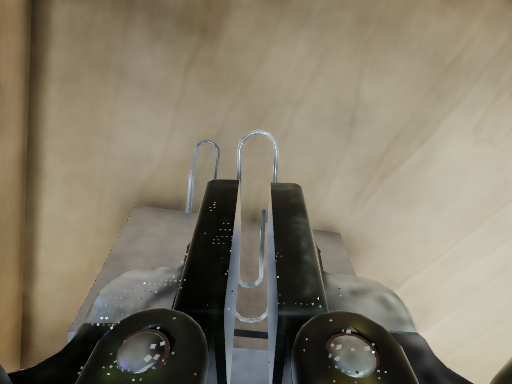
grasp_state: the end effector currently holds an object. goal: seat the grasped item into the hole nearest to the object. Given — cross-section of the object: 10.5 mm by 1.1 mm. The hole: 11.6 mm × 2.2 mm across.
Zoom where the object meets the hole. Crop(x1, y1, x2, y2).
crop(140, 144, 380, 384)
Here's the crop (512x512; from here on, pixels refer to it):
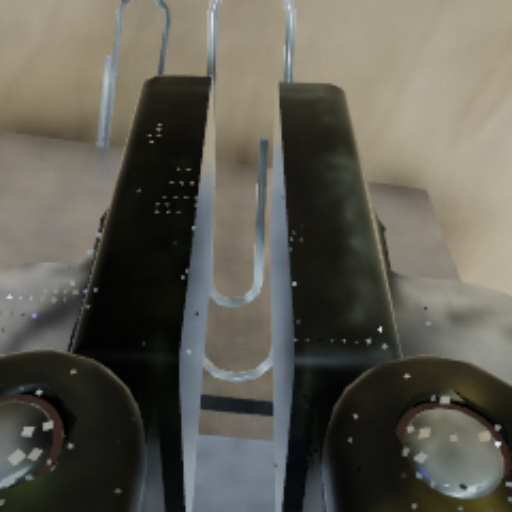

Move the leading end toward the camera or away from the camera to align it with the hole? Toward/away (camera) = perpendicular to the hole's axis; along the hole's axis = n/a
away

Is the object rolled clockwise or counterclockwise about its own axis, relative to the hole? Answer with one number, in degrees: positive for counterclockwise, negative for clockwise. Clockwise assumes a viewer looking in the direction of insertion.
-1

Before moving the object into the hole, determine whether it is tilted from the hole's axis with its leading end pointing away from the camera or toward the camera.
toward

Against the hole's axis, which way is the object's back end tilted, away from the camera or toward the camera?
away

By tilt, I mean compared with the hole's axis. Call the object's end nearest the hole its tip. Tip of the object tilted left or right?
Right

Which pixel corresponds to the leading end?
(236,381)

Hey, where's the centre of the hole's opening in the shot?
(231,405)

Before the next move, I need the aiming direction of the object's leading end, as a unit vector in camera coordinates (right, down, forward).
[-0.03, 0.96, 0.28]

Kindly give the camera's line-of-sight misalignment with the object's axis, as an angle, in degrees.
53

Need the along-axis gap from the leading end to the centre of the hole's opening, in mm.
7.3

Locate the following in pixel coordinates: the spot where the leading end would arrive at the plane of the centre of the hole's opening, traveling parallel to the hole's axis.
(226,419)
